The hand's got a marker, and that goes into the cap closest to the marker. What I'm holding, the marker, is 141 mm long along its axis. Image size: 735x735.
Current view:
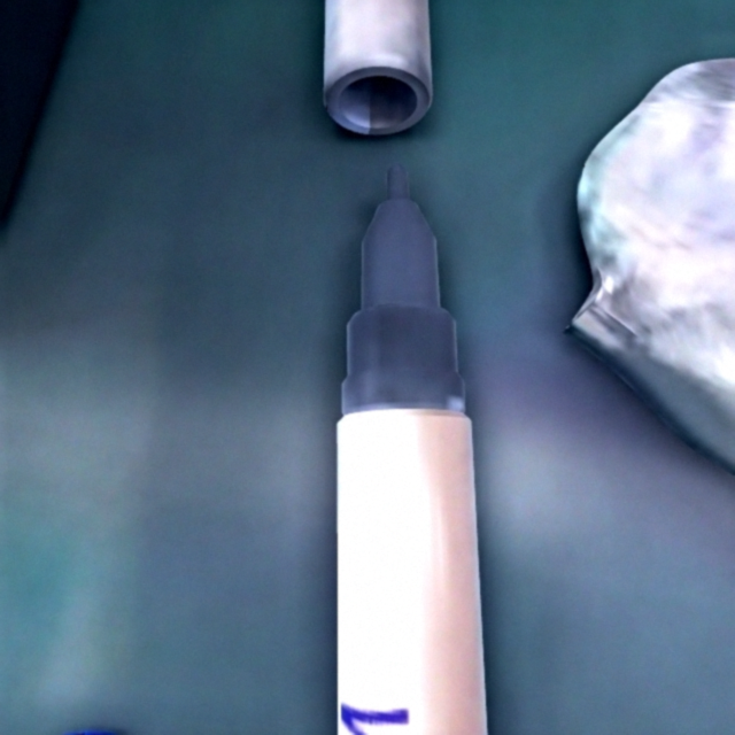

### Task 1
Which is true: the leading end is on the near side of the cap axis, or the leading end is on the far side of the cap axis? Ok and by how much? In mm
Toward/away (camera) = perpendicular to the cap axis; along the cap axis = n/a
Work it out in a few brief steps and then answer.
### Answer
Leading end at (396, 163), cap at (377, 103)
Gap along the axis ≈ 10.6 mm
Pushed straight in, it lands at (395, 92)
Its miss has a component of 10.5 px to the near side
Scale that way ≈ 4.79 px/mm
Offset = 10.5 / 4.79 = 2.2 mm
=> near side, 2.2 mm

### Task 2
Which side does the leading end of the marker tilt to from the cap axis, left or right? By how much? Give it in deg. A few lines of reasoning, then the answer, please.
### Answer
Leading end at (396, 163)
50 mm back along its center line: (407, 553)
If it were straight, that would be at (403, 553)
The difference has a component of 3.1 px right
At about 8.6 px/mm, that's 3.1 / 8.6 = 0.4 mm
Its back end leans asin(0.4 / 50) = 0° that way
=> 0°

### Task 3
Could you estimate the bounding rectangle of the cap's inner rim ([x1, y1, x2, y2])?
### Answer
[338, 75, 417, 128]

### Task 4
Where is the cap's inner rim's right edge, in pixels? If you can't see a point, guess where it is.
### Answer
(417, 102)

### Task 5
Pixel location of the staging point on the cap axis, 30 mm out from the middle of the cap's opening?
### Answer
(380, 307)

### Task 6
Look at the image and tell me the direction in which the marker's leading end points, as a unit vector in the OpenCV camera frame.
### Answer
[-0.01, -0.98, 0.20]
